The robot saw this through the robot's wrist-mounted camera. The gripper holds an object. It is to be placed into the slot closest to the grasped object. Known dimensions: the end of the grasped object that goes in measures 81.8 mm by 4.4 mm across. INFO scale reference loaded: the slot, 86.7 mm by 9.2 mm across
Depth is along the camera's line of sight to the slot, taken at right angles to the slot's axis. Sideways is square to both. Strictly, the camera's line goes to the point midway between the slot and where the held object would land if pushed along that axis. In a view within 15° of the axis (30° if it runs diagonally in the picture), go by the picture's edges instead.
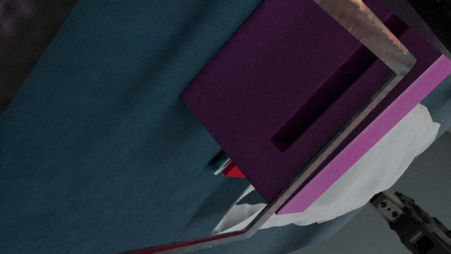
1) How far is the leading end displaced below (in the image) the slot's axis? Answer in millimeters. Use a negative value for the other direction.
30.7
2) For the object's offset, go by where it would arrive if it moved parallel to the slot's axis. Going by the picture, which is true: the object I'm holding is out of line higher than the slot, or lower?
lower
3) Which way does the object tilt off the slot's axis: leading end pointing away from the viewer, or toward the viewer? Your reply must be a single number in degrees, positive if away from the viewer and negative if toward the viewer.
-2.4
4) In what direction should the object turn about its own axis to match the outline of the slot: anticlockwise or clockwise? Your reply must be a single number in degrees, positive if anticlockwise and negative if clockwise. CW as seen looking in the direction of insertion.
-1.4
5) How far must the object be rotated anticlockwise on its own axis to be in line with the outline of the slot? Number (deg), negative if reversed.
-1.4
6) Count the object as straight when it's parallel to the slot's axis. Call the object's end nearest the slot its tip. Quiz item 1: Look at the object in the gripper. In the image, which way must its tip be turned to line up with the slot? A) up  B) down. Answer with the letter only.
B
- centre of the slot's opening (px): x=352, y=67
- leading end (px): x=324, y=152
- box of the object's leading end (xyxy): [244, 54, 418, 237]
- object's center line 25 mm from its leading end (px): x=294, y=149
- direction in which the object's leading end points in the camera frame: [0.51, 0.07, 0.85]
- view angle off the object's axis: 20.0 degrees
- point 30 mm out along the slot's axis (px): x=331, y=48
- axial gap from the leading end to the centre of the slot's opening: 27.4 mm
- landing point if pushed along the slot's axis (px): x=344, y=157
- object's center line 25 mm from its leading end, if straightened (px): x=300, y=146
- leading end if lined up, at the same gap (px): x=333, y=50
